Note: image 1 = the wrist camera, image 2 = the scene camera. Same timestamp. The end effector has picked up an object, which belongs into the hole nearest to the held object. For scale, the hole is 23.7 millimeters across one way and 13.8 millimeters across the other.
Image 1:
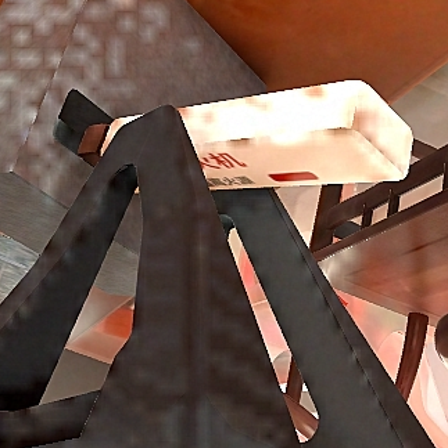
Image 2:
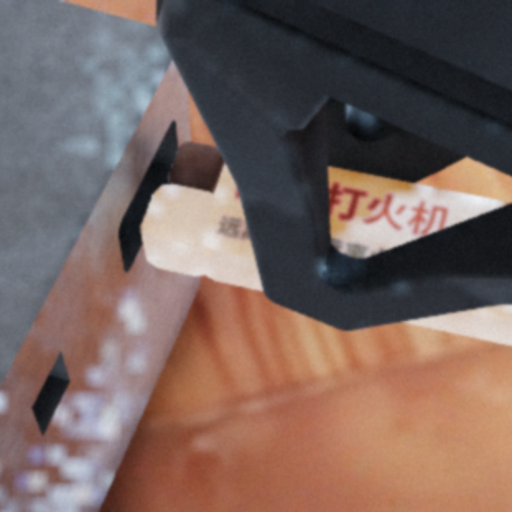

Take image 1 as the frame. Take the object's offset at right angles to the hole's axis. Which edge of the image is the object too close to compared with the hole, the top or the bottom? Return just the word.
bottom
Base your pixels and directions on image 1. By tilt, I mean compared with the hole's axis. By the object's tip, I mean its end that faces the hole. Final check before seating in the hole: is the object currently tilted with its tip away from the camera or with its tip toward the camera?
It is tilted with its tip 5° away from the camera.
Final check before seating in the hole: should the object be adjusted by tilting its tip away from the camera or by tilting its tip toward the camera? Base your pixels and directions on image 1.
It should be adjusted by tilting its tip 5° toward the camera.
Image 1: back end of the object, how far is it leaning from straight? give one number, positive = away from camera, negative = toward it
-5°
